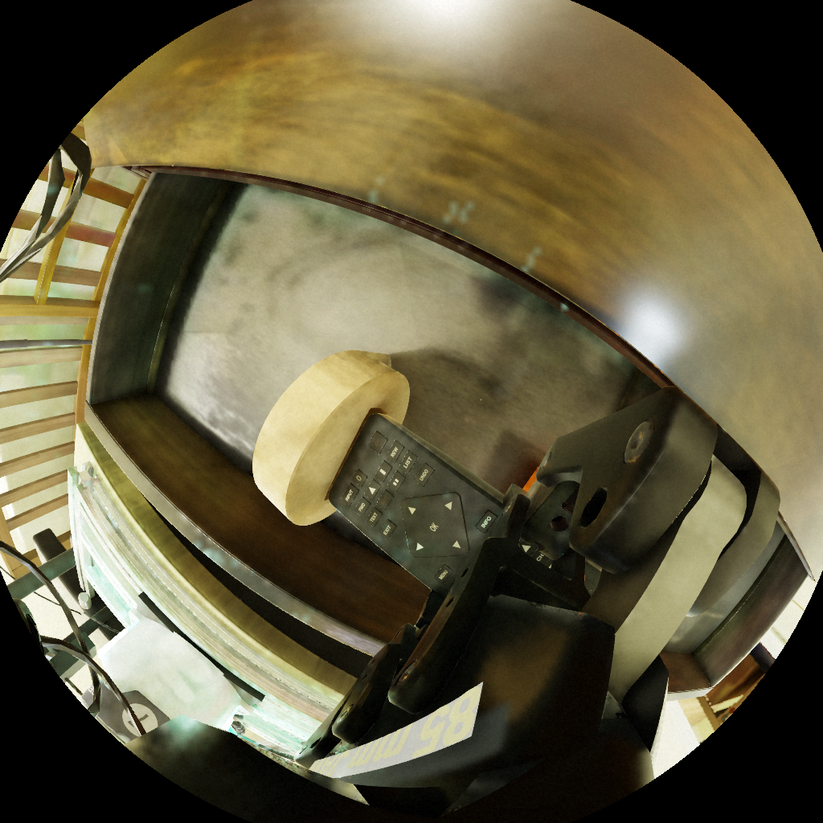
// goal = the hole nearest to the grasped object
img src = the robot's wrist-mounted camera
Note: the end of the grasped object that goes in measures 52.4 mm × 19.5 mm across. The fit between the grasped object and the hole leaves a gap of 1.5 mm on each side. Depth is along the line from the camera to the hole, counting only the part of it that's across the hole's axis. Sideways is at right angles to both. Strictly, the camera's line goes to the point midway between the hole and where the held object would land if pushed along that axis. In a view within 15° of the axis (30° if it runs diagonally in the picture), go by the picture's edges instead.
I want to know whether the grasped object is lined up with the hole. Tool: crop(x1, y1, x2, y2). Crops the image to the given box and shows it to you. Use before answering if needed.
crop(220, 310, 490, 580)
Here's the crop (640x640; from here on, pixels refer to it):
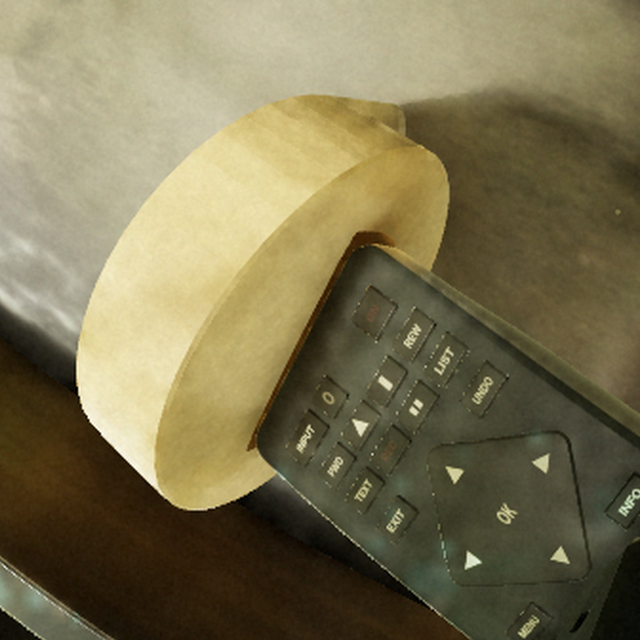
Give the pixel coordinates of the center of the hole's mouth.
(321, 342)
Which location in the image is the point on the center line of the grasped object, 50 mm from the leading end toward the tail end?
(513, 494)
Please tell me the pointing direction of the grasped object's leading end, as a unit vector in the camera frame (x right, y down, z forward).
[-0.77, -0.53, 0.37]
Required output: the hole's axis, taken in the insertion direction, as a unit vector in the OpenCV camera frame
[-0.81, -0.52, 0.28]
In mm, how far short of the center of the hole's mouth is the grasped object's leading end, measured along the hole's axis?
1.2 mm
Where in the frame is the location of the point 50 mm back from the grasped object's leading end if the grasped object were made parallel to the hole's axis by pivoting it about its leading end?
(521, 484)
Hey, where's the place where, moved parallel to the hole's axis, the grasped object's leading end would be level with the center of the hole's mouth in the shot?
(318, 339)
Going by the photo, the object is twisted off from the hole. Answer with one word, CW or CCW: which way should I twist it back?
CCW
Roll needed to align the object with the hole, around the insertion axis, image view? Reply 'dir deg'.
ccw 2
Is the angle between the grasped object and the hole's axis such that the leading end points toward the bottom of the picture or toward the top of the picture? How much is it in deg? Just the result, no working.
Up, 3°
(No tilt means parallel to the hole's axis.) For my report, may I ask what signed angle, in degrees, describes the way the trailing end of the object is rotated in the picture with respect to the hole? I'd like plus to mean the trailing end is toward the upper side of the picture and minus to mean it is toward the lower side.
-3°
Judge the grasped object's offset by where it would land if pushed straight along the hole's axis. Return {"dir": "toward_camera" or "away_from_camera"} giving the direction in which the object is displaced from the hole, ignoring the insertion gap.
{"dir": "toward_camera"}
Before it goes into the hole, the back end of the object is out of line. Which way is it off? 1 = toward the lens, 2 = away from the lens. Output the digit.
1
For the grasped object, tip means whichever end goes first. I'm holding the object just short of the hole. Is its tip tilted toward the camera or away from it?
Away from the camera.
